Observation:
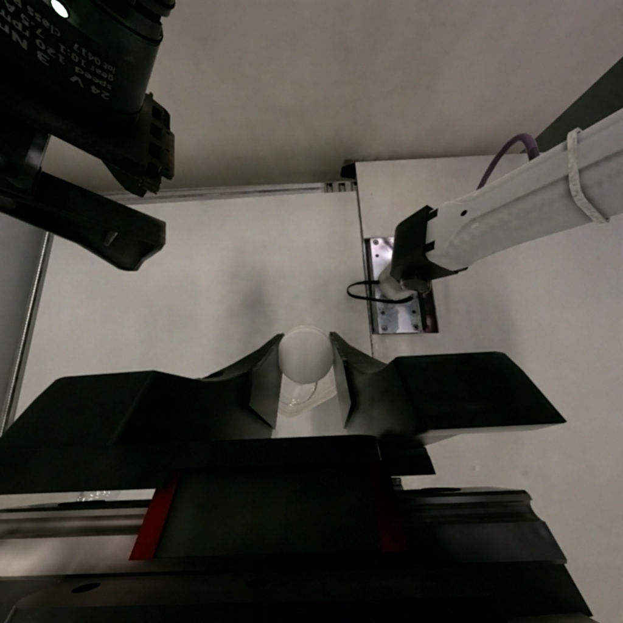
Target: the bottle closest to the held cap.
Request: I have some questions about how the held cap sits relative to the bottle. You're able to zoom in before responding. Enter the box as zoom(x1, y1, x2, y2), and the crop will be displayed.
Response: zoom(200, 270, 370, 440)
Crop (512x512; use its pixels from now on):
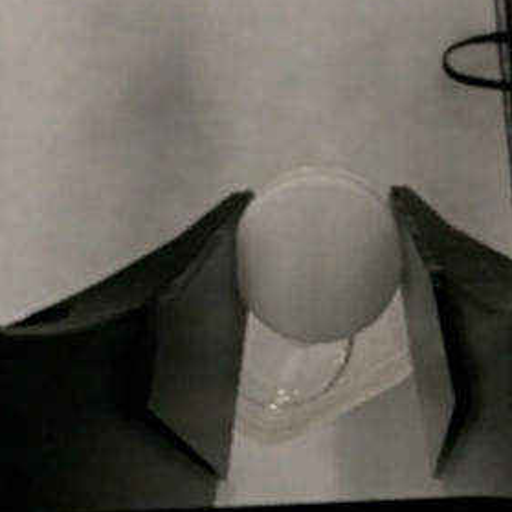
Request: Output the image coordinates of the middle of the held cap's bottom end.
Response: x=319, y=246
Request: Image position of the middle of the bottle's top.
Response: x=274, y=338
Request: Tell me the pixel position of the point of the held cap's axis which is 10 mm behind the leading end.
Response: x=317, y=256
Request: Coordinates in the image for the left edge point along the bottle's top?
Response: x=204, y=338
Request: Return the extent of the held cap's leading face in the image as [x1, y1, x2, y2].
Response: [239, 166, 399, 325]
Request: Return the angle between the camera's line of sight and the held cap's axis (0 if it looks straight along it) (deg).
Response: 14
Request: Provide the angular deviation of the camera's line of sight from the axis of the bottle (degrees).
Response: 13
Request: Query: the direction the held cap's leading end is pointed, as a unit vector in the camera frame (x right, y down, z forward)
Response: [0.01, -0.02, 1.00]
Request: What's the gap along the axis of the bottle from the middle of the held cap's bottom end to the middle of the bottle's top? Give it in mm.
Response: Unclear when looking along the axis: roughly 2 to 18 mm. A look from the side would help.
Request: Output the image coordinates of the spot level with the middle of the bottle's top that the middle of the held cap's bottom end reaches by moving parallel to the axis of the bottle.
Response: x=321, y=244
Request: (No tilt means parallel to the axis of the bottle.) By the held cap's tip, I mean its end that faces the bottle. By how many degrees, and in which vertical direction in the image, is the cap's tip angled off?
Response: 11° up
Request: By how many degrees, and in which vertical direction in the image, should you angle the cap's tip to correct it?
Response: 11° down
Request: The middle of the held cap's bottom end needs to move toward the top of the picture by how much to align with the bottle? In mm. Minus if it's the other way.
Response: -23.1
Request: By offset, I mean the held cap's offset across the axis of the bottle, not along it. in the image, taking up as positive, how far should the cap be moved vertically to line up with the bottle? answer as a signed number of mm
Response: -23.1 mm
